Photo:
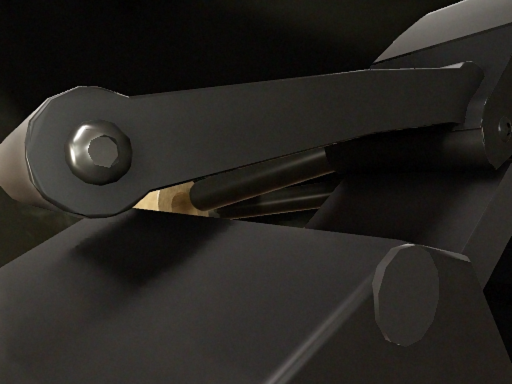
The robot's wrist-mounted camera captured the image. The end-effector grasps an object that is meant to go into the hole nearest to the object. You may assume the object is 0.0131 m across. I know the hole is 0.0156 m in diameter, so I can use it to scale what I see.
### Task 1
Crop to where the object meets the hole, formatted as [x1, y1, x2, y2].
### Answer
[130, 130, 290, 290]
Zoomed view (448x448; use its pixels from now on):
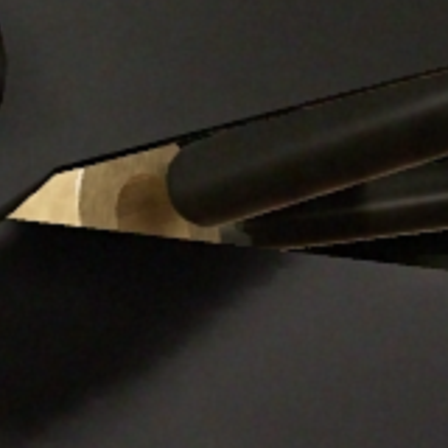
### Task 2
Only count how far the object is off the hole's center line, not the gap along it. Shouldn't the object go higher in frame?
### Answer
No
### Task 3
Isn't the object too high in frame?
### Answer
Yes
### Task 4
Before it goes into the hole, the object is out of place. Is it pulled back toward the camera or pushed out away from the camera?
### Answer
Pushed out
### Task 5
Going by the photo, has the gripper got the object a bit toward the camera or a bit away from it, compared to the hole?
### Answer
A bit away from the camera, 1.6 mm.
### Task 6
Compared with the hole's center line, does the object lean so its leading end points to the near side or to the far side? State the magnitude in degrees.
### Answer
1° to the far side
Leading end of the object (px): (193, 189)
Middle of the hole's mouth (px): (153, 222)
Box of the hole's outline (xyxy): [115, 173, 189, 272]
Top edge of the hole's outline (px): (138, 173)
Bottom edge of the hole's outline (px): (169, 271)
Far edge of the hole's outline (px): (186, 212)
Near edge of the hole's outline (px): (118, 233)
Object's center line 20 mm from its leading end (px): (294, 154)
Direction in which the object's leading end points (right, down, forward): [-0.79, 0.25, 0.56]
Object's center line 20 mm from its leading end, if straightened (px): (296, 156)
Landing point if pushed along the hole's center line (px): (154, 201)
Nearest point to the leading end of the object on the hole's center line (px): (193, 210)
